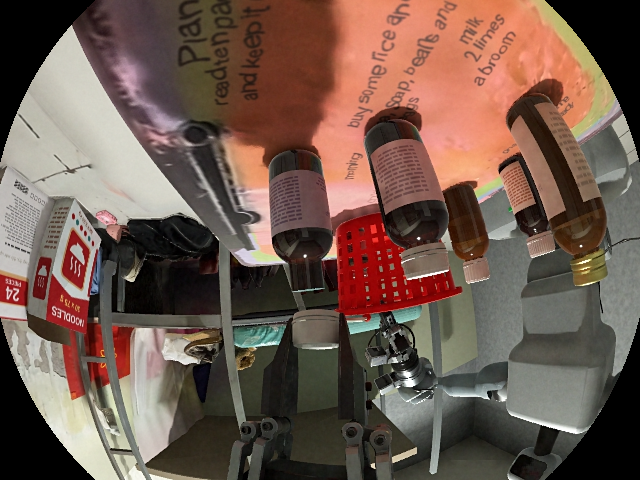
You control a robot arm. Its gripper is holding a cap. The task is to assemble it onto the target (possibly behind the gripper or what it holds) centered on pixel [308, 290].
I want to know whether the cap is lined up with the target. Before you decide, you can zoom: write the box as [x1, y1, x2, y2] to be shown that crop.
[280, 260, 380, 360]
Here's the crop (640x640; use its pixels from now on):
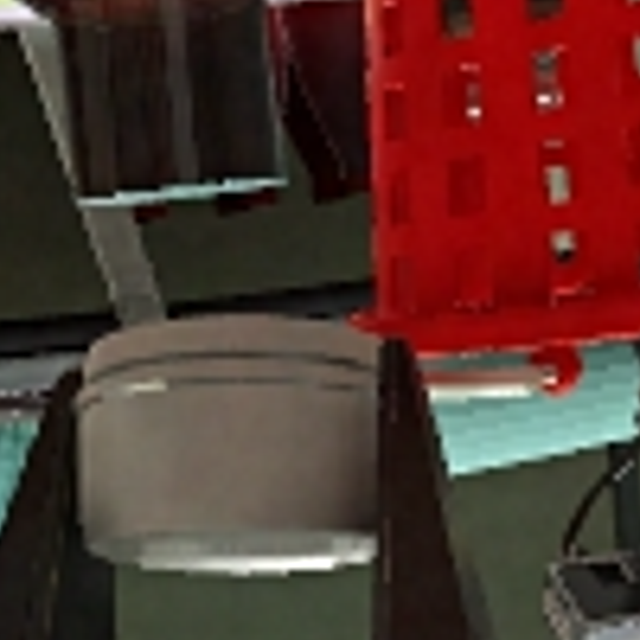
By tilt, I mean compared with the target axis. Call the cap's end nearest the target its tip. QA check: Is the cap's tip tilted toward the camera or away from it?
The tip is tilted 19° away from the camera.
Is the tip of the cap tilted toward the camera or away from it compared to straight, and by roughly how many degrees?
Away from the camera, 19°
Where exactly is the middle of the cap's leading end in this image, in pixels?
(240, 356)
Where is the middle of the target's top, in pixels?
(180, 192)
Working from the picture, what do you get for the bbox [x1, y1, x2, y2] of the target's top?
[74, 179, 286, 205]
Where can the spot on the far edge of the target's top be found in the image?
(182, 197)
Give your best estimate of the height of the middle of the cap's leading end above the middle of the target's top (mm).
16.7
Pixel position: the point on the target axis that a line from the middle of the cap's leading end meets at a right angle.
(199, 353)
